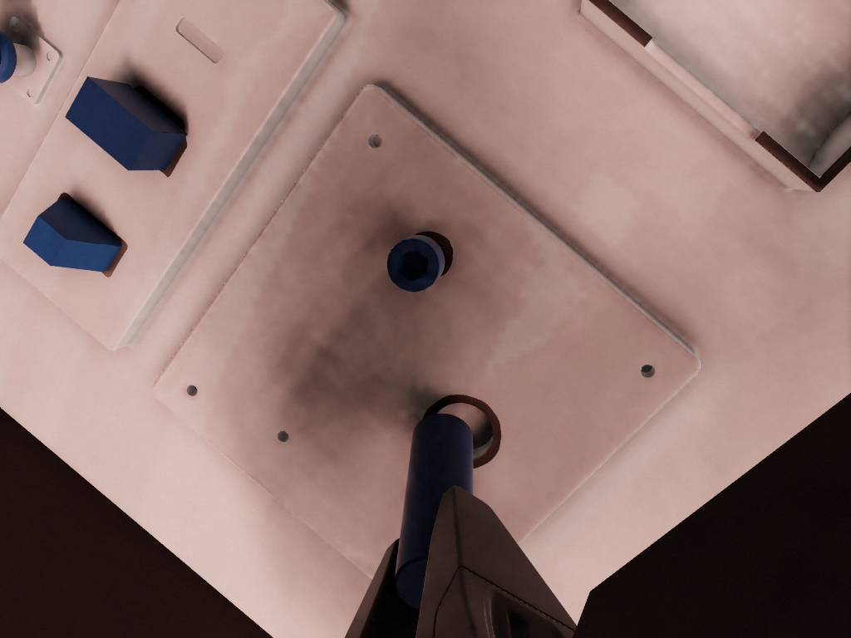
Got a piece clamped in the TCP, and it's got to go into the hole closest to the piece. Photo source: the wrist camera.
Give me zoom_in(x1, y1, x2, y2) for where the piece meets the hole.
zoom_in(380, 390, 540, 550)
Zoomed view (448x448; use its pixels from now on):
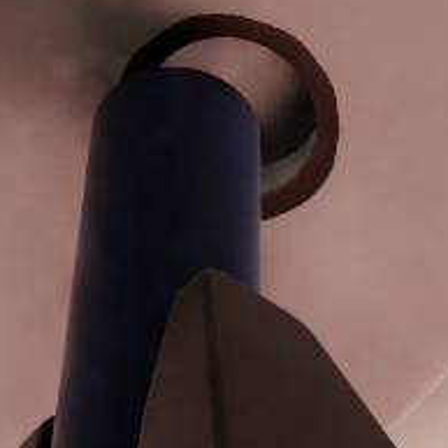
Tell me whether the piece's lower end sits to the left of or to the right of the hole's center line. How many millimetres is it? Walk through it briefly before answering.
Leading end at (175, 133), hole at (228, 120)
Gap along the axis ≈ 5.4 mm
Pushed straight in, it lands at (184, 111)
Its miss has a component of 44.2 px to the left
Scale that way ≈ 10.27 px/mm
Offset = 44.2 / 10.27 = 4.3 mm
Final answer: Left, 4.3 mm
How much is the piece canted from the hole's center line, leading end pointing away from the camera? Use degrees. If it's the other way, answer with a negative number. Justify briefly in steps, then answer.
Leading end at (175, 133)
20 mm back along its center line: (167, 275)
If it were straight, that would be at (136, 227)
The difference has a component of 37.2 px further from the camera
At about 10.53 px/mm, that's 37.2 / 10.53 = 3.5 mm
Its tail end leans asin(3.5 / 20) = 10° that way, so its leading end points nearer to the camera
Final answer: -10
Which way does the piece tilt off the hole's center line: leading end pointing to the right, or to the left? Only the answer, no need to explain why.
Left
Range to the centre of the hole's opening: 18.3 cm
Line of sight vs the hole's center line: 24°
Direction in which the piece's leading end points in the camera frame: [0.06, -0.45, 0.89]
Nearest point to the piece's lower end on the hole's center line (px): (220, 142)
